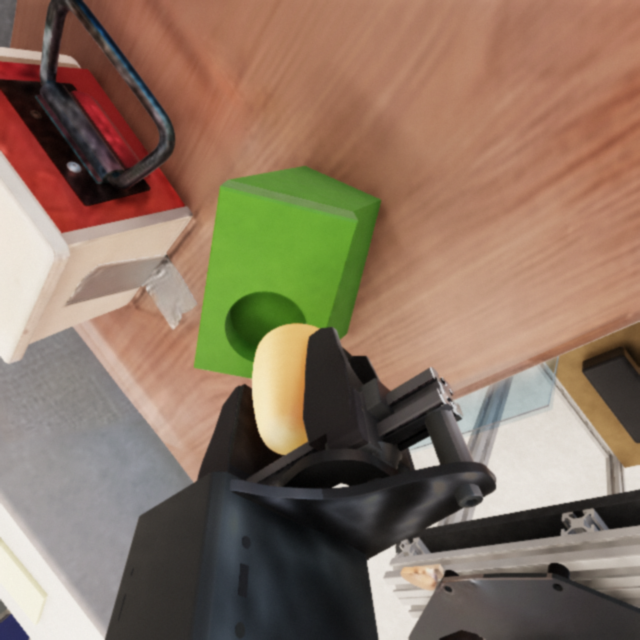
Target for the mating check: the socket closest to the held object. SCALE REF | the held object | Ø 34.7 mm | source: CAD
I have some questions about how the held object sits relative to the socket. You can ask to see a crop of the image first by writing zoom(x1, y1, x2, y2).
zoom(190, 240, 460, 510)
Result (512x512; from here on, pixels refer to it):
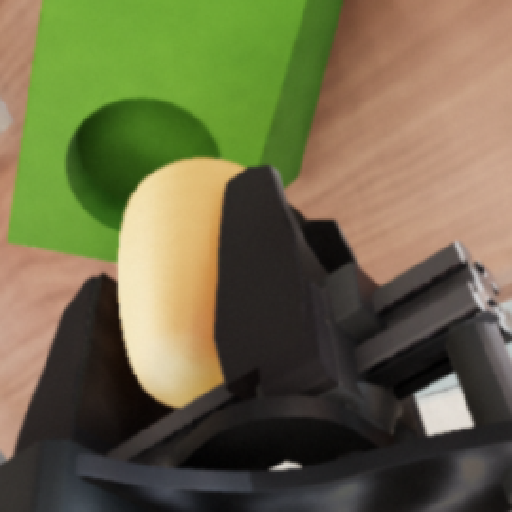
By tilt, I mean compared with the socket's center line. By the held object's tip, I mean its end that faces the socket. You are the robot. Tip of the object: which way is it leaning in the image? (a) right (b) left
a
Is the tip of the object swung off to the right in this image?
Yes.
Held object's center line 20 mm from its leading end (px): [197, 291]
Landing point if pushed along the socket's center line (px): [209, 171]
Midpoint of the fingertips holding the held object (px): [196, 253]
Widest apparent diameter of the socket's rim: 156 px
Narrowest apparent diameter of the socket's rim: 137 px
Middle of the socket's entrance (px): [144, 169]
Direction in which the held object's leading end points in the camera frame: [0.06, -0.48, 0.88]
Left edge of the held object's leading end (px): [125, 218]
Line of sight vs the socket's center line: 27 degrees
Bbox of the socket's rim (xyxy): [66, 97, 222, 235]
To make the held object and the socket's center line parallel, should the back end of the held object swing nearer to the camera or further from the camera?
Nearer
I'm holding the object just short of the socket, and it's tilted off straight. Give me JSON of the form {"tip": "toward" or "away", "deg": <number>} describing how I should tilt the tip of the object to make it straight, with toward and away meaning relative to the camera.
{"tip": "away", "deg": 4}
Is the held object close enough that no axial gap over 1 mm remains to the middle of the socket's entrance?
No
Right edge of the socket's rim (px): [221, 175]
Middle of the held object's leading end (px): [209, 229]
